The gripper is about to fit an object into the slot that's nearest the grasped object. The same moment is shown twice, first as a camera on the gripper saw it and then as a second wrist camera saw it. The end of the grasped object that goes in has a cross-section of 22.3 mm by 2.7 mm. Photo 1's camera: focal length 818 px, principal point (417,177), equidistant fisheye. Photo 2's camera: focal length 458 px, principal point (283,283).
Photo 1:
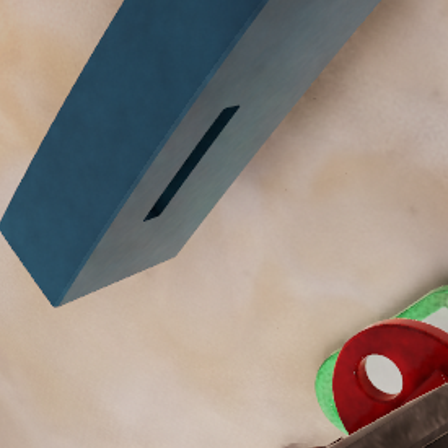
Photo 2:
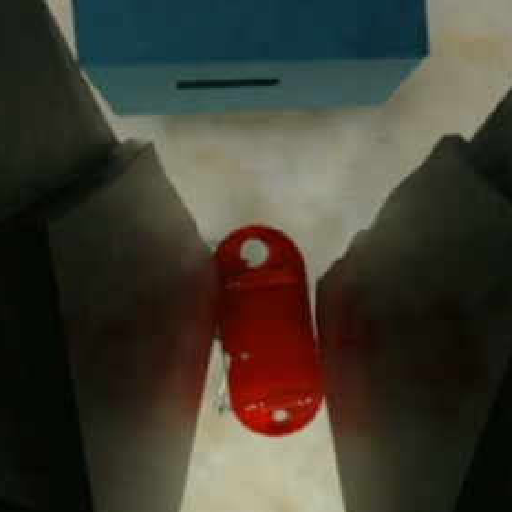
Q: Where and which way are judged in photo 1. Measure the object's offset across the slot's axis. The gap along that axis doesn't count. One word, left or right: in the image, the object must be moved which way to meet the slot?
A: left
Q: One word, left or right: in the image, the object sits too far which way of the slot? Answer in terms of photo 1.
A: right
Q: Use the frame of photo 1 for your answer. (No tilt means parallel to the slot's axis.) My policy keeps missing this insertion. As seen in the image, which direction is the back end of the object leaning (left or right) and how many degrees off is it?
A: Right, 2.9 degrees
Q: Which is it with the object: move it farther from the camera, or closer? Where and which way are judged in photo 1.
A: Move it farther from the camera, 2 mm.
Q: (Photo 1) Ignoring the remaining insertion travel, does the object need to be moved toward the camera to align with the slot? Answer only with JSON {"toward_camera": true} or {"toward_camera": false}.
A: {"toward_camera": false}
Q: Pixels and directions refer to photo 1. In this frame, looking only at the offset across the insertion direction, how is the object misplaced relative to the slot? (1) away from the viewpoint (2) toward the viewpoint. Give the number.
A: 2
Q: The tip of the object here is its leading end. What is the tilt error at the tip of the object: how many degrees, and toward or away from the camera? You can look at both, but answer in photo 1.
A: 3.7° away from the camera
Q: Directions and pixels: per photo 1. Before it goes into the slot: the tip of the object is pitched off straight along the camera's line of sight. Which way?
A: Away from the lens
